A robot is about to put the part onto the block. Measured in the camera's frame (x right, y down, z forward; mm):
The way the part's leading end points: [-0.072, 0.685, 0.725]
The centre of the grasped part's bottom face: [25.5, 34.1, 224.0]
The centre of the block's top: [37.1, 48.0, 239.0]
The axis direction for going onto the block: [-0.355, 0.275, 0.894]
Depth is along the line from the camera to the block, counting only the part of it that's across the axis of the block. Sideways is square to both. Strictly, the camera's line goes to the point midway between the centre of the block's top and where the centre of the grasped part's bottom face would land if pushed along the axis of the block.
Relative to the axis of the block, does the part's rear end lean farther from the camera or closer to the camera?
Closer

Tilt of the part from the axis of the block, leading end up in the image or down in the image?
Down

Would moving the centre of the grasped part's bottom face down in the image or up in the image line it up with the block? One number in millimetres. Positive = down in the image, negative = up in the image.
12.9

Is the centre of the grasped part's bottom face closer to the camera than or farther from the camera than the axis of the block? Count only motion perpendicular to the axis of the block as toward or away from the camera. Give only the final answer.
Closer
